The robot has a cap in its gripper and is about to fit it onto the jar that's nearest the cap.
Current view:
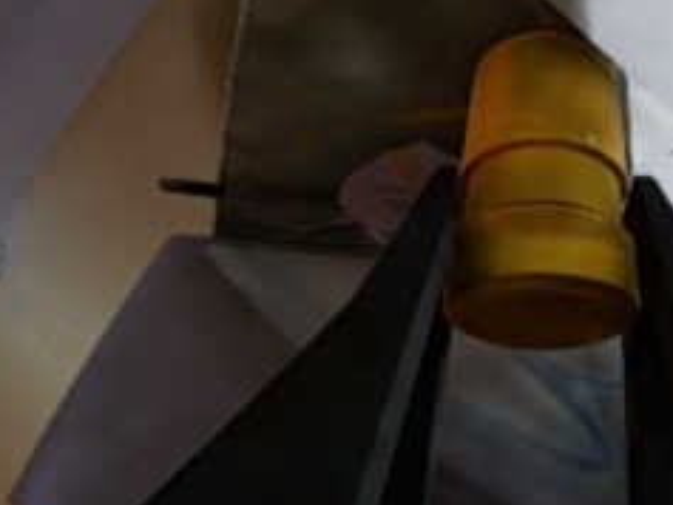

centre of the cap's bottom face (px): (542, 254)
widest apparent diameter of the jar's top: 161 px
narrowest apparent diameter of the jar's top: 80 px
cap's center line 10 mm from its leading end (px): (541, 312)
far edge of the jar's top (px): (542, 281)
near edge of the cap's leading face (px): (543, 203)
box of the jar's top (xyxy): [462, 200, 623, 280]
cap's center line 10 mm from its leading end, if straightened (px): (541, 312)
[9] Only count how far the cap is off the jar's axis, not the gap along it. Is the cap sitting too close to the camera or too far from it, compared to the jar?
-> Too far
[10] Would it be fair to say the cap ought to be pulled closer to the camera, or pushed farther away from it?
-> pulled
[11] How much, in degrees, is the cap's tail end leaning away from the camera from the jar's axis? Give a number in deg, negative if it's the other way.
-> 0
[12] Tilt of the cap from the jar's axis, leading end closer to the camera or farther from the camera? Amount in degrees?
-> 0°
